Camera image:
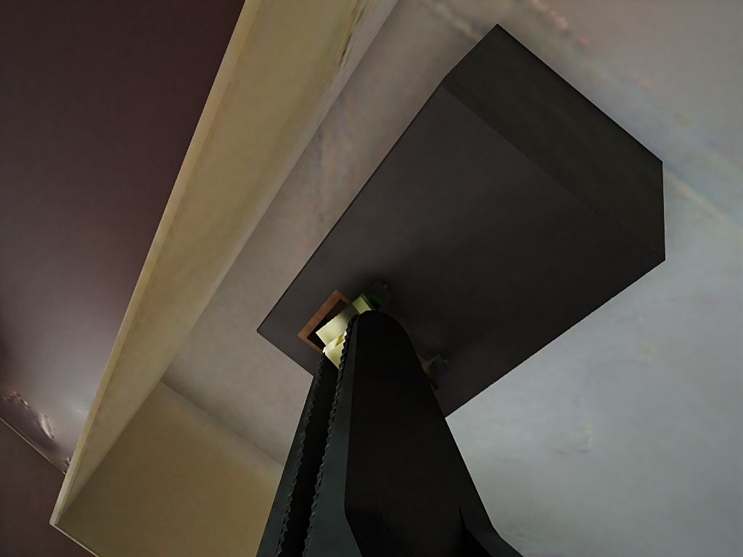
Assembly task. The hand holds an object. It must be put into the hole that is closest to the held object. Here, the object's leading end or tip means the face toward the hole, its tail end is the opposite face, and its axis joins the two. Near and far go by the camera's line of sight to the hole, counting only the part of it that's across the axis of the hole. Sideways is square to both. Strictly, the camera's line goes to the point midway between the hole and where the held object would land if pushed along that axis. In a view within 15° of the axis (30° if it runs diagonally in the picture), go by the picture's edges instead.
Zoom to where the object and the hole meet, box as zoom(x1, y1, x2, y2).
zoom(260, 120, 620, 480)
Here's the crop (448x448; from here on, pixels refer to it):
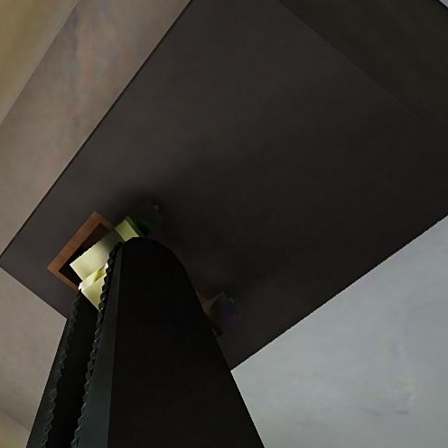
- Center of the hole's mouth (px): (132,290)
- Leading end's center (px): (172,268)
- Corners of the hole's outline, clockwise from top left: (100,222), (212,311), (162,352), (58,271)
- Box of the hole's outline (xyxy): [58, 222, 212, 352]
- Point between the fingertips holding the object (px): (127,244)
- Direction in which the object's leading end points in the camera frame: [0.51, -0.39, 0.77]
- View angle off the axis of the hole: 46 deg
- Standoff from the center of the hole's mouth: 0.2 cm
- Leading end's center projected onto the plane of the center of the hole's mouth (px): (177,260)
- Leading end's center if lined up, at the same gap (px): (127,298)

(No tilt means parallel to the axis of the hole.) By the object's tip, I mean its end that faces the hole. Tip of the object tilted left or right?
Right

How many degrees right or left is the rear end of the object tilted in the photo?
11° left.

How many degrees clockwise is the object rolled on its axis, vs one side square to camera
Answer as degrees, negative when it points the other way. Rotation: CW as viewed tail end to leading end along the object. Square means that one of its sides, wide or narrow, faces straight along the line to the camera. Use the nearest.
8

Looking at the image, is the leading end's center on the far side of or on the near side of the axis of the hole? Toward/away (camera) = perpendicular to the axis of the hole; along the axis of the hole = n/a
Near side

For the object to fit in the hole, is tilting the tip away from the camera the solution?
No

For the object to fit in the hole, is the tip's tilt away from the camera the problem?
Yes

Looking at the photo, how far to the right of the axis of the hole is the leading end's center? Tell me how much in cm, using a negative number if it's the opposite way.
0.3

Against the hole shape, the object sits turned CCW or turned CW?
CW

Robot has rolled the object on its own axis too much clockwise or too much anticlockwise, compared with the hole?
clockwise
